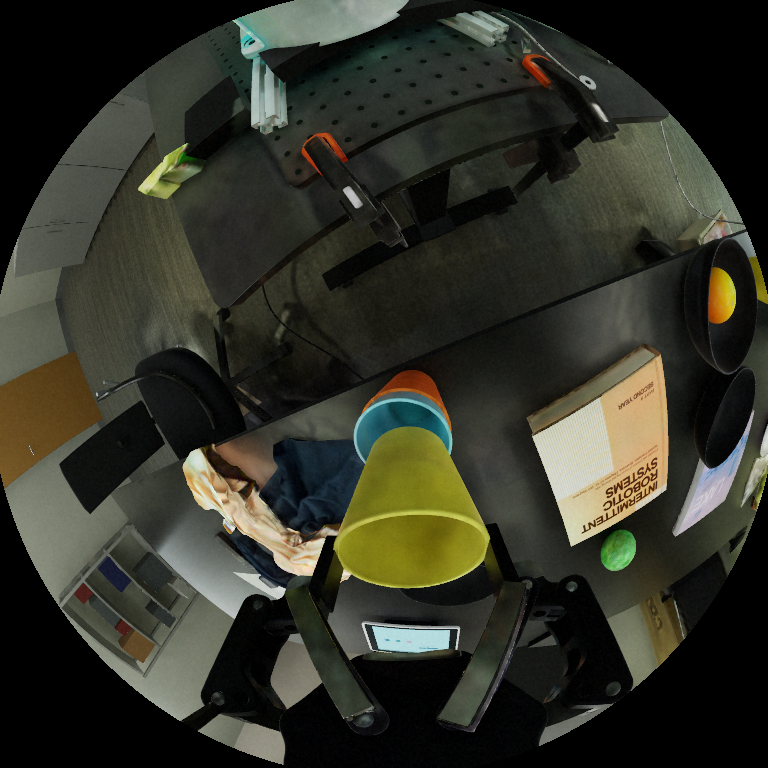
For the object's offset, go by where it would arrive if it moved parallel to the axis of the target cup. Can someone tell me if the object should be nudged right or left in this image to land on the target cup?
It should be nudged left.

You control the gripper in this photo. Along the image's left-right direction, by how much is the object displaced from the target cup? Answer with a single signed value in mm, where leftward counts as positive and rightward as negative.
-7 mm

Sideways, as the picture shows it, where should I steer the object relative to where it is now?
Further left

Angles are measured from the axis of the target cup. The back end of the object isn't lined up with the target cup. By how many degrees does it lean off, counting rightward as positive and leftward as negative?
+8°

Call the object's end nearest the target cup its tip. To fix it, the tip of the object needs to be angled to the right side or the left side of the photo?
It needs to be angled to the right side.

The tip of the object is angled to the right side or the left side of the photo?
It is angled to the left side.

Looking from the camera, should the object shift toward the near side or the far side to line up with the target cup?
Far side

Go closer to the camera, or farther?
Farther.

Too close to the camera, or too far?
Too close.
